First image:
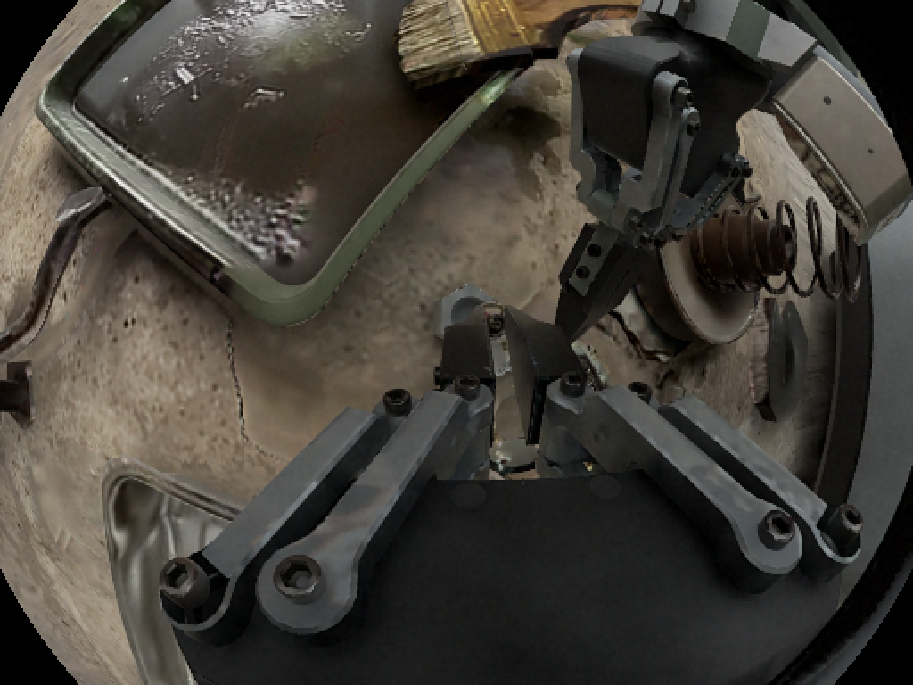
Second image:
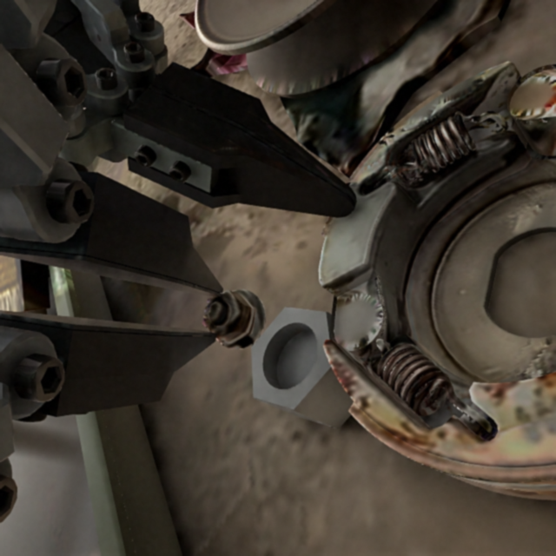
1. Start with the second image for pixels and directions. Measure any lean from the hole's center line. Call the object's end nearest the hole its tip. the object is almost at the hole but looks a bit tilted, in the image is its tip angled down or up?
its tip is angled up.
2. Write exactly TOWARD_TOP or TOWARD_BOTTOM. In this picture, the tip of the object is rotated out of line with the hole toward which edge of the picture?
TOWARD_TOP
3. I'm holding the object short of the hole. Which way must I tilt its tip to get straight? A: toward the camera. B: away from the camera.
A
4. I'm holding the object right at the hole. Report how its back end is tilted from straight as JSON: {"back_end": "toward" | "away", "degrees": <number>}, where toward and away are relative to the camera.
{"back_end": "toward", "degrees": 21}
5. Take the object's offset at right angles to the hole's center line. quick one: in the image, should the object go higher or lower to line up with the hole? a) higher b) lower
b
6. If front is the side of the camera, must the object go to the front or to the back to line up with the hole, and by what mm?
To the back, 2 mm.
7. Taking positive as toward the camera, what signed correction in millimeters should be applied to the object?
-2 mm
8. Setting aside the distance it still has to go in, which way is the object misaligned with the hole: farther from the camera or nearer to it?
Nearer
